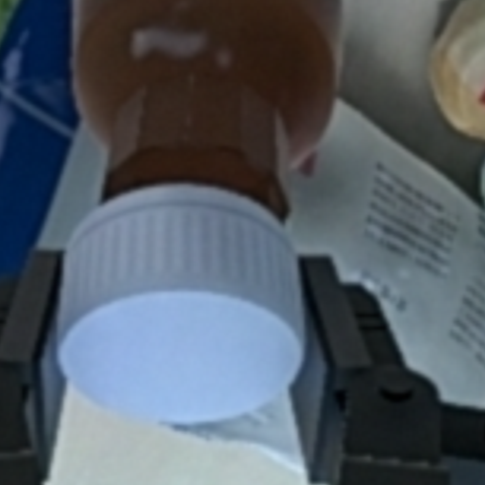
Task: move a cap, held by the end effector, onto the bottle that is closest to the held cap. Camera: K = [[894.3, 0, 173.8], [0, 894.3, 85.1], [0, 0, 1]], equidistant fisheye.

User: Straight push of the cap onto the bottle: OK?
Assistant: No. Swing the cap's rear end 4 degrees left, pivoting on its leading end. Shift the cap 1.4 mm right and 3.3 mm toward the camera. Then guide it straight on.
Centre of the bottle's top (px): (193, 210)
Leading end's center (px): (180, 261)
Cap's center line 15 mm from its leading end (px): (180, 333)
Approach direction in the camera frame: [0.08, -0.62, 0.78]
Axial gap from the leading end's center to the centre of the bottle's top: 8.9 mm
